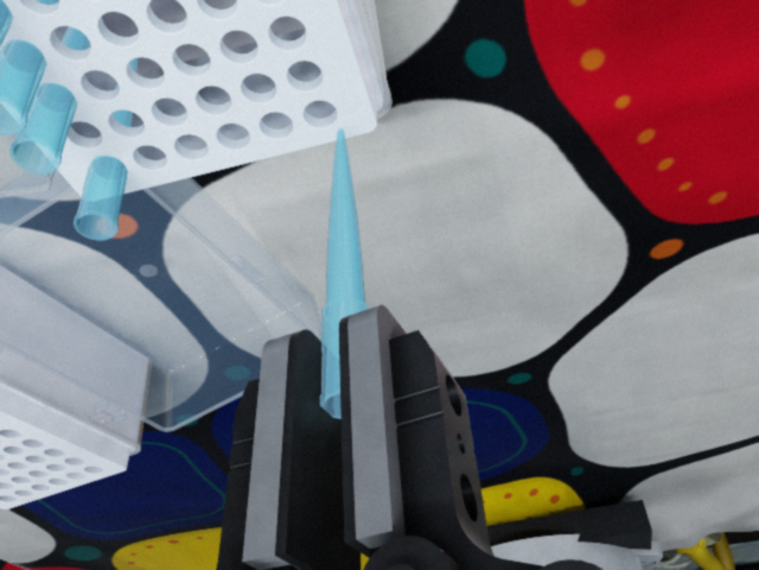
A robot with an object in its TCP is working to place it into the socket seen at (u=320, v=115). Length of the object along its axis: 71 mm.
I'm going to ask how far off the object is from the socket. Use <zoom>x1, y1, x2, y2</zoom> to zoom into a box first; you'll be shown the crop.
<zoom>250, 60, 440, 250</zoom>
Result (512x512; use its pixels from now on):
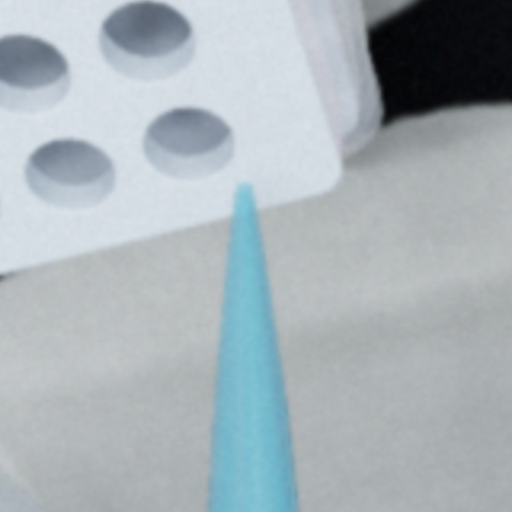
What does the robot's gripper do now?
Shift the object 4 mm left and 2 mm closer to the camera. Then push it straight in.
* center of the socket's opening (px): (189, 146)
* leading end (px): (244, 189)
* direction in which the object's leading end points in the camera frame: [-0.05, -0.77, 0.64]
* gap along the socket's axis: 3 mm
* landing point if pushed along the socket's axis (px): (242, 164)
